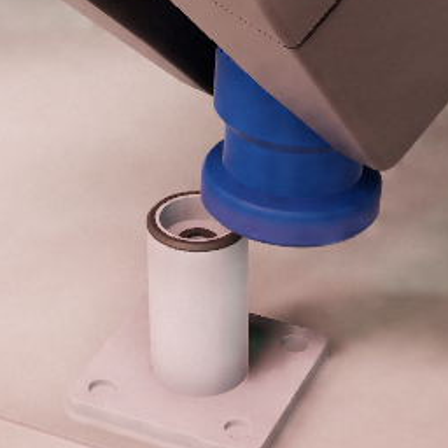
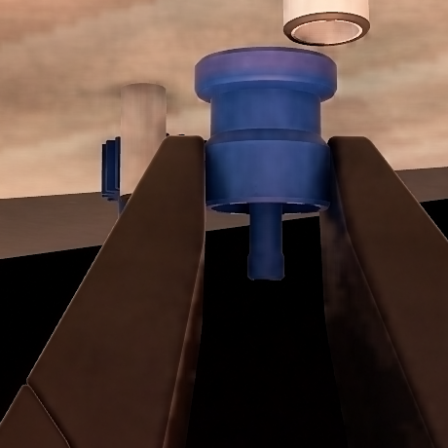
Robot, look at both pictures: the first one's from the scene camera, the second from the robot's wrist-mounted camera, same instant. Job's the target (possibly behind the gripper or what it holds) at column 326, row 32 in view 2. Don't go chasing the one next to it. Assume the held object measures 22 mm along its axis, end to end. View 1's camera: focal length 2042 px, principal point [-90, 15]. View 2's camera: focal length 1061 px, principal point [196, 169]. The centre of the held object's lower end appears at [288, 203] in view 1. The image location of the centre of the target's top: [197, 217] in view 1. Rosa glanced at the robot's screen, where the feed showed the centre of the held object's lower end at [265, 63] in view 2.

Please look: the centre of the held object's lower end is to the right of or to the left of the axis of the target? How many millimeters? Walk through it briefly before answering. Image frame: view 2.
Leading end at [265, 63], target at [326, 32]
Gap along the axis ≈ 1.5 mm
Pushed straight on, it lands at [264, 49]
Its miss has a component of 62.3 px left
Scale that way ≈ 10.08 px/mm
Offset = 62.3 / 10.08 = 6.2 mm
Answer: 6.2 mm left
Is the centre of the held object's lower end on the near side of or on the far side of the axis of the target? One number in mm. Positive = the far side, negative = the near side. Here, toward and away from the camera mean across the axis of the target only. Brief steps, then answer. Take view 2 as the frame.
View 2: leading end at [265, 63], target at [326, 32]
View 1: leading end at [288, 203], target at [197, 217]
Let g be the gap along the axis, d the offset away from view 2's camera, and s the offset to the right in view 2
s ≈ -6.2 mm
In view 2 it looks 2.8 mm out along the axis: 0.94 g + 0.34 d + 0.01 s = 2.8
In view 1 it looks 7.4 mm across the axis (right is positive): 0.58 d - 0.81 s = 7.4
Solving: g = 1.6 mm, d = 4.1 mm
Answer: +4.1
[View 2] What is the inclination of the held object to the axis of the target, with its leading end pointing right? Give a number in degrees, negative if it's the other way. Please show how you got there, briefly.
Leading end at [265, 63]
20 mm back along its center line: [265, 261]
If it were straight, that would be at [269, 259]
The difference has a component of 4.4 px left
At about 10.22 px/mm, that's 4.4 / 10.22 = 0.4 mm
Its tail end leans asin(0.4 / 20) = 1° that way, so its leading end points right
Answer: +1
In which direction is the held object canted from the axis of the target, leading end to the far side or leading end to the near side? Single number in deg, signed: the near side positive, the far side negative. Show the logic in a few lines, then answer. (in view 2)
If it were straight, the held object would be seen about 72° from end-on
It's seen about 76° from end-on
Its tail end leans 76 - 72 = 4° to the far side, so its leading end points to the near side
Answer: +4
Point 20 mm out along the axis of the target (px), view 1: [194, 3]
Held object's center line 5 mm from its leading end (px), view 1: [293, 149]
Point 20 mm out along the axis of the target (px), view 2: [334, 235]
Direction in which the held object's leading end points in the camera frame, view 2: [0.01, -0.99, 0.14]
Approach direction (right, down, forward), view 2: [-0.01, -0.97, 0.22]
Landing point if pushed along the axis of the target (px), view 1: [288, 218]
